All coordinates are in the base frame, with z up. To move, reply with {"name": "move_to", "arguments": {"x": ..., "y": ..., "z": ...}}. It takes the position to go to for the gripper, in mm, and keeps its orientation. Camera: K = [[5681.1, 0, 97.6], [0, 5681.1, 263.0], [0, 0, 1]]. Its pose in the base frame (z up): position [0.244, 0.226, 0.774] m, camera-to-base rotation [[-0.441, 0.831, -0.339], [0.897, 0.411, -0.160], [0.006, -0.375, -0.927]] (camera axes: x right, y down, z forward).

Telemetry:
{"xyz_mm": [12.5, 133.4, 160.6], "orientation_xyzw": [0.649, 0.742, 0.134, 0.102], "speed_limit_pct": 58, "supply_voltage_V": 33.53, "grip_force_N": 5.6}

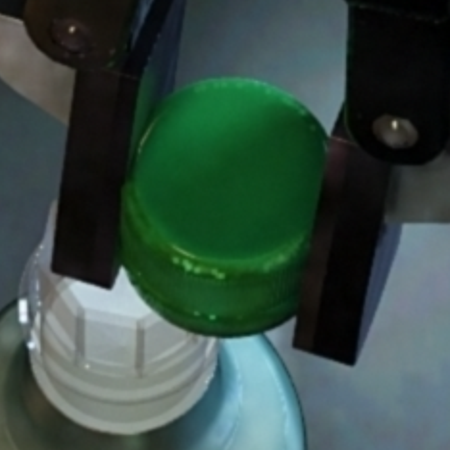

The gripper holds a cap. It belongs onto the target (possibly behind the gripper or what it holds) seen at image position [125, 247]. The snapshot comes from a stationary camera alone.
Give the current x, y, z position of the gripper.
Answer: [12.5, 133.4, 160.6]

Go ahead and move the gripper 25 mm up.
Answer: {"name": "move_to", "arguments": {"x": 12.5, "y": 133.4, "z": 185.6}}

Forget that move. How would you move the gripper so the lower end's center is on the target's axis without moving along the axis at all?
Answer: {"name": "move_to", "arguments": {"x": 16.1, "y": 122.2, "z": 160.6}}
